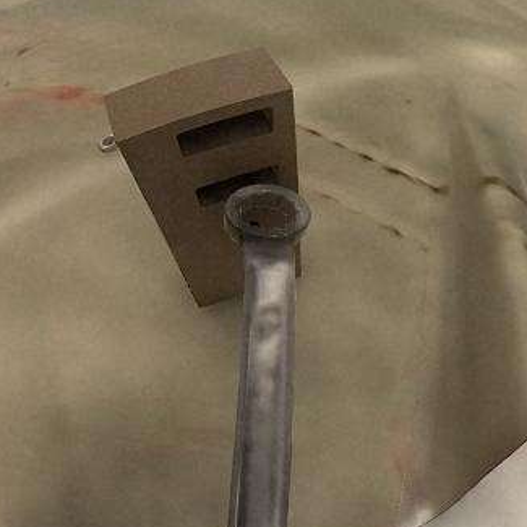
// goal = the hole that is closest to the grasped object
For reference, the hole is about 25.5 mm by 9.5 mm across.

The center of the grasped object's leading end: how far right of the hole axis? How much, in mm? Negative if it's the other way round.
+6.8

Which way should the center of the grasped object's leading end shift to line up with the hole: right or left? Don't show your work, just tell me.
left

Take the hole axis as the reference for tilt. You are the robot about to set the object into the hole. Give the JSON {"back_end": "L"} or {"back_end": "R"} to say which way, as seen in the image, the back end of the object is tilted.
{"back_end": "L"}

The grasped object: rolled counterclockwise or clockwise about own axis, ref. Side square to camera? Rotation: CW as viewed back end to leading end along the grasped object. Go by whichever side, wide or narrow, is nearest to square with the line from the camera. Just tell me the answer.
clockwise

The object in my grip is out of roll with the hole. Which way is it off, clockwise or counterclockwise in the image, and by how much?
Clockwise, by 8°.

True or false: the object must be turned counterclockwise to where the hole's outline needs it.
True
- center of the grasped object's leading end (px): x=266, y=190
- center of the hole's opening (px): x=239, y=186
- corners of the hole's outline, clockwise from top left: x=194, y=189, x=278, y=164, x=280, y=184, x=201, y=208
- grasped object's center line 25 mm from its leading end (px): x=264, y=262
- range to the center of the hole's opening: 14.8 cm
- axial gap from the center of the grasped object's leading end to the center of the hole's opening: 5.0 mm
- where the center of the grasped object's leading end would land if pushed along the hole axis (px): x=261, y=179
